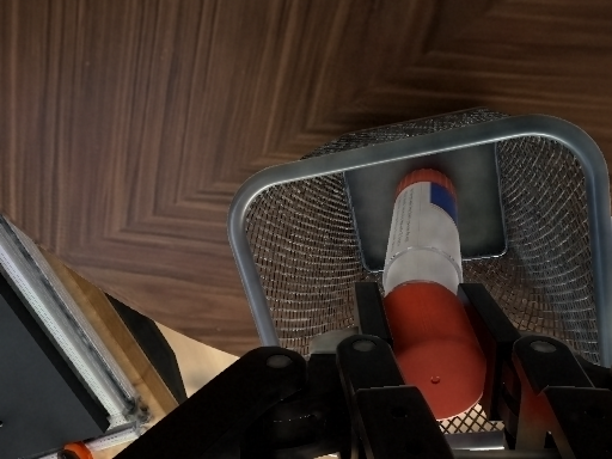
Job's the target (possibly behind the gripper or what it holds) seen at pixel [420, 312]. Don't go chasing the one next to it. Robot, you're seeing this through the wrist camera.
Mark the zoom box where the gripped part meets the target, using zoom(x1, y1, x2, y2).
zoom(320, 220, 530, 430)
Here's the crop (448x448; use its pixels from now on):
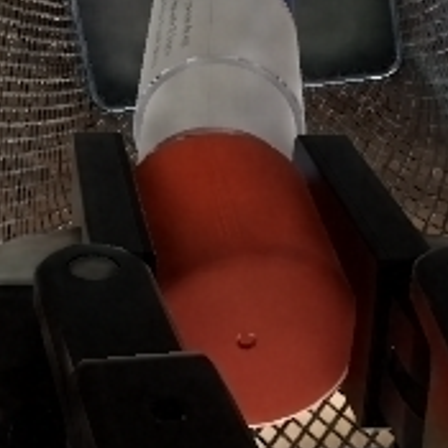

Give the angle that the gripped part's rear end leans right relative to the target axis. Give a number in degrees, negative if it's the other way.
10

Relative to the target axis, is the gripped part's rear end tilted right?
yes

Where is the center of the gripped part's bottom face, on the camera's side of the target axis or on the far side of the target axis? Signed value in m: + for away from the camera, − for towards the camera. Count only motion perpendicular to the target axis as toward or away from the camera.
-0.002

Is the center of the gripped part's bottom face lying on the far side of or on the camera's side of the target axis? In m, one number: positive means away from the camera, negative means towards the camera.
-0.002

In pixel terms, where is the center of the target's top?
[215, 198]

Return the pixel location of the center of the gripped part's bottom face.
[211, 219]

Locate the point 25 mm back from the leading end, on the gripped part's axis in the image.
[245, 337]

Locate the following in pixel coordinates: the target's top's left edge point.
[131, 192]

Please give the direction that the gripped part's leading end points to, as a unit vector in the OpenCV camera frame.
[0.02, -0.39, 0.92]

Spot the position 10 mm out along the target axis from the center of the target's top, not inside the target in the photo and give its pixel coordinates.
[213, 238]

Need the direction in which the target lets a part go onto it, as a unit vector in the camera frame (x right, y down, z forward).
[0.20, -0.41, 0.89]

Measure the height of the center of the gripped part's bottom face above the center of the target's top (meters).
0.008 m

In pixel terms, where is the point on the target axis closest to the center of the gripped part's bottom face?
[213, 229]

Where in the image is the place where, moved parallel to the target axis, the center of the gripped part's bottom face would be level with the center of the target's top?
[212, 188]
